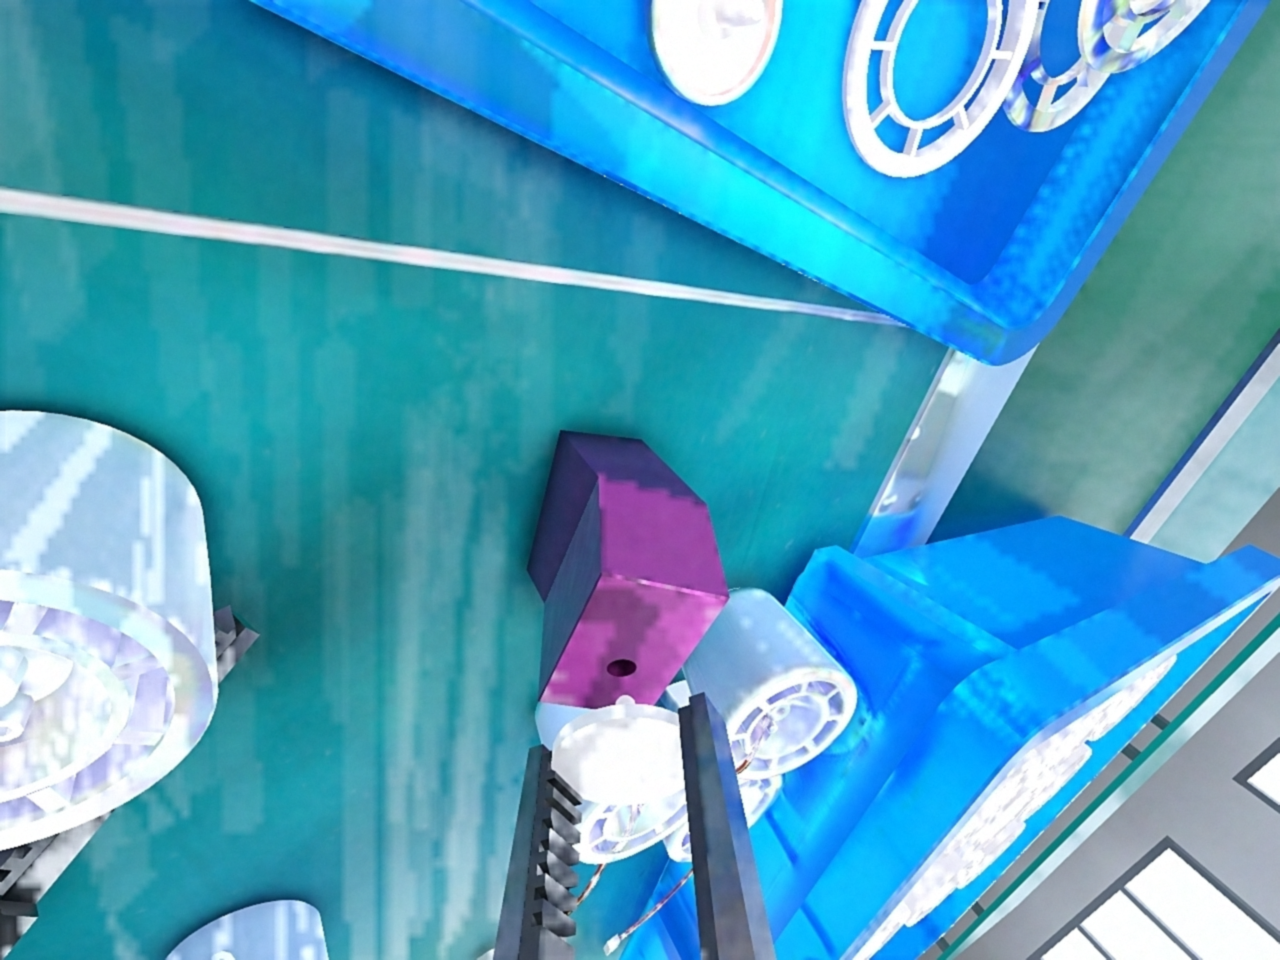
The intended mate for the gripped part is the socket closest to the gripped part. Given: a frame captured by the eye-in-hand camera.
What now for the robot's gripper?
Tilt the gripped part's back end 6 degrees away from the viewer, pivoting on its leading end. Move the gripped part 1.9 mm away from the viewer. Then push it straight in.
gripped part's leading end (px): (625, 699)
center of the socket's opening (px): (621, 668)
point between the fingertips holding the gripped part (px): (626, 740)
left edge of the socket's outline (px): (606, 669)
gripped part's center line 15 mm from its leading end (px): (627, 759)
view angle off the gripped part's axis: 54 degrees
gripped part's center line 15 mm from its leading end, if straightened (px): (628, 763)
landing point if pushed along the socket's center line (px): (623, 663)
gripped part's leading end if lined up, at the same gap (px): (623, 704)
